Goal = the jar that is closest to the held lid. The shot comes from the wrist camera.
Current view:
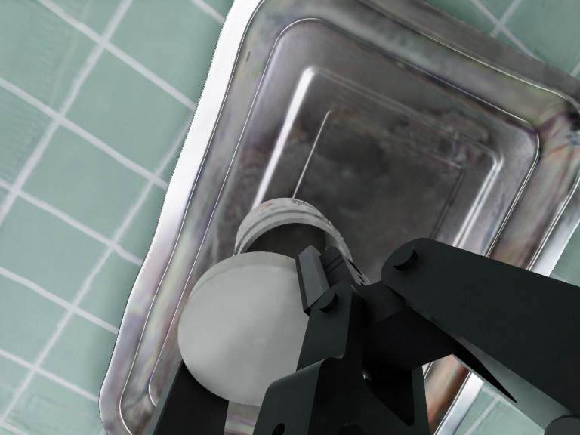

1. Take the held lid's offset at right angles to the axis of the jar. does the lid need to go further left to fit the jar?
no
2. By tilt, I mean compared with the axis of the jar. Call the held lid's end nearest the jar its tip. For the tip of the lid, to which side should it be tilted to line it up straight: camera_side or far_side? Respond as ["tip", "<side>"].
["tip", "far_side"]
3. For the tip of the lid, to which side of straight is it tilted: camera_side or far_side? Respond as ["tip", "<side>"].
["tip", "camera_side"]
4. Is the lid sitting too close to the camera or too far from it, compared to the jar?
Too far
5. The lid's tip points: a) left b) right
b
